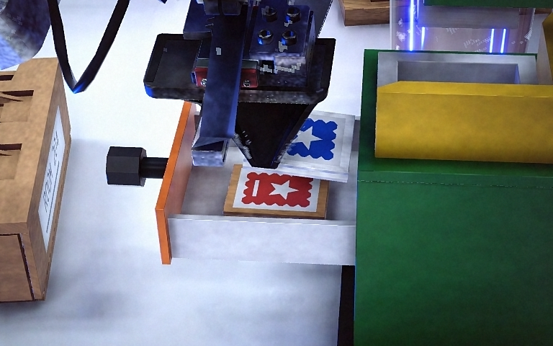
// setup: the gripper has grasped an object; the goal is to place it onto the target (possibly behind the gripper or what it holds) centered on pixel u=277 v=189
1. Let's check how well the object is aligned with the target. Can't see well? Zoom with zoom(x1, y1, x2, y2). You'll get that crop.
zoom(170, 10, 430, 270)
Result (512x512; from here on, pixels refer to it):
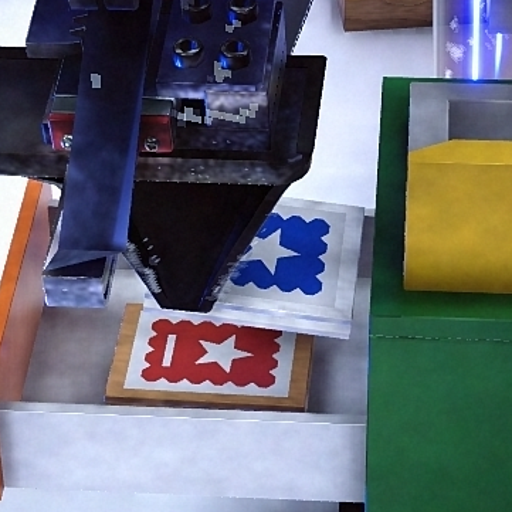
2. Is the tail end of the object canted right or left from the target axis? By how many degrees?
right, 4°
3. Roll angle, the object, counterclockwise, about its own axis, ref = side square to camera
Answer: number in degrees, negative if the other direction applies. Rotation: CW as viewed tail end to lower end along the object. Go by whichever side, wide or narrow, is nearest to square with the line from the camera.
-2
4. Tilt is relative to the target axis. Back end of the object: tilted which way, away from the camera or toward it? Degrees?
Toward the camera, 11°
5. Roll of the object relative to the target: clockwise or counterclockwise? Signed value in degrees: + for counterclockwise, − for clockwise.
0
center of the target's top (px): (212, 353)
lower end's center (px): (254, 268)
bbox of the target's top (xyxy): [102, 301, 317, 408]
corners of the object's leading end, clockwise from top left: (165, 200), (362, 226), (349, 340), (143, 312)
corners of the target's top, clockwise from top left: (126, 301), (317, 312), (303, 408), (102, 395)
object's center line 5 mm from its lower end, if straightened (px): (254, 248)
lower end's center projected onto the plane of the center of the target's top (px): (256, 352)
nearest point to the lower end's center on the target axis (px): (209, 269)
